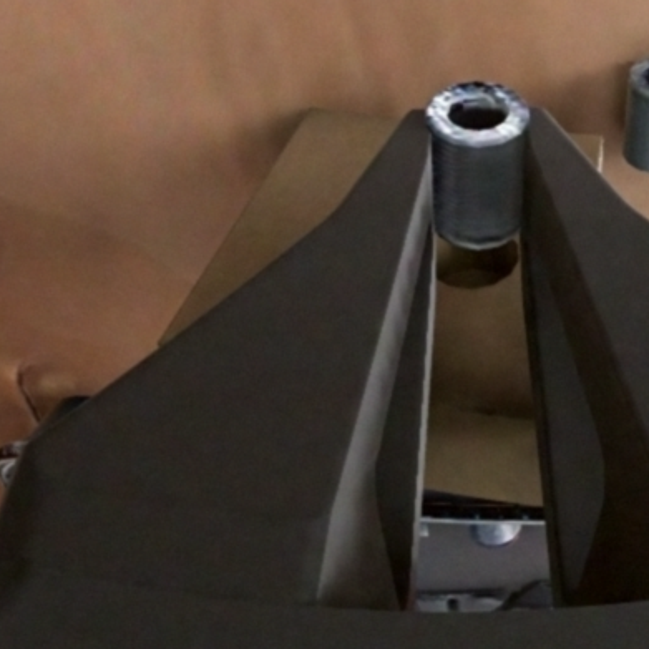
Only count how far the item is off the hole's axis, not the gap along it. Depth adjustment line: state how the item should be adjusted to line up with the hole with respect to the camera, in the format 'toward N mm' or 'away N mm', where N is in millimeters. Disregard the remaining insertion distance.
away 9.0 mm
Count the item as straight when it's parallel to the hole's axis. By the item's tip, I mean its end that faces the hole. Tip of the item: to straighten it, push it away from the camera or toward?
Toward
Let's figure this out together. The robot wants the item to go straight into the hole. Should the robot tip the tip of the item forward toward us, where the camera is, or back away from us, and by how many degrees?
Forward toward us, 3 degrees.
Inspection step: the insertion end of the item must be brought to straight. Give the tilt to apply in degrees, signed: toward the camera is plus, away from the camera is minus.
3°
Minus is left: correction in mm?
-1.2 mm
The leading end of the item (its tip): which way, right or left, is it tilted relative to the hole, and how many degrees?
Left, 2°
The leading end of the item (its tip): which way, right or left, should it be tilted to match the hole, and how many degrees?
Right, 2°
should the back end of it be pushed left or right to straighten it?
left
